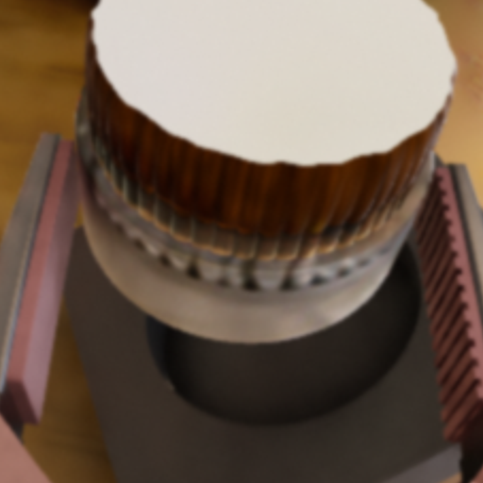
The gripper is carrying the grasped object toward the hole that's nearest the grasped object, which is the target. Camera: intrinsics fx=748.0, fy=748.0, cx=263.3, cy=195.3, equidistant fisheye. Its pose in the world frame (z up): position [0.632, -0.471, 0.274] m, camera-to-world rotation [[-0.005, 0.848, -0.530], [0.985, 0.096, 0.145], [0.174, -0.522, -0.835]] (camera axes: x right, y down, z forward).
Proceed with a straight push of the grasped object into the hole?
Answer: No. Swing the grasped object's tail end 18.2 degrees left and 9.4 degrees to the far side, pivoting on its leading end. Then guide it straight in.
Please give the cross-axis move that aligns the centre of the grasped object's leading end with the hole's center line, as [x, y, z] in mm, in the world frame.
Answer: [-0.5, 0.1, 0.0]
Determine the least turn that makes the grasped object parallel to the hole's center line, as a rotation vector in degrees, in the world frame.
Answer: [20, -4, 2]
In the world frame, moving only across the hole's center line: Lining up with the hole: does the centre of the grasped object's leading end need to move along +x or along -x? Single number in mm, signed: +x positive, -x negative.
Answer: -0.5
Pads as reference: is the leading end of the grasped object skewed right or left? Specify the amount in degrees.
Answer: 1.4 degrees left
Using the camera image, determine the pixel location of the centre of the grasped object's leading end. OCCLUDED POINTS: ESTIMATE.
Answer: [243, 200]
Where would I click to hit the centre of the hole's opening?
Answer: [279, 296]
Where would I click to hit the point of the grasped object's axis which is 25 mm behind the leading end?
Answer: [255, 133]
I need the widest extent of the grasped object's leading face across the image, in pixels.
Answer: 319
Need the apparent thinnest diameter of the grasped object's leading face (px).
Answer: 253
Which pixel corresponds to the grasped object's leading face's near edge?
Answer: [285, 342]
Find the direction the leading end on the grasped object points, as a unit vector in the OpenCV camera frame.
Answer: [-0.13, 0.61, 0.78]
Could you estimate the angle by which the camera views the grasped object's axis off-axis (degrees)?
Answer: 38.1
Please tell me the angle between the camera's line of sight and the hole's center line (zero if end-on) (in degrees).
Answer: 35.5
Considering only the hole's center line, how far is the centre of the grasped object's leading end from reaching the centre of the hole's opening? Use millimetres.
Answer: 45.4 mm
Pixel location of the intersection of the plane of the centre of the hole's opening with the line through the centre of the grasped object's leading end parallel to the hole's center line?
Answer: [279, 297]
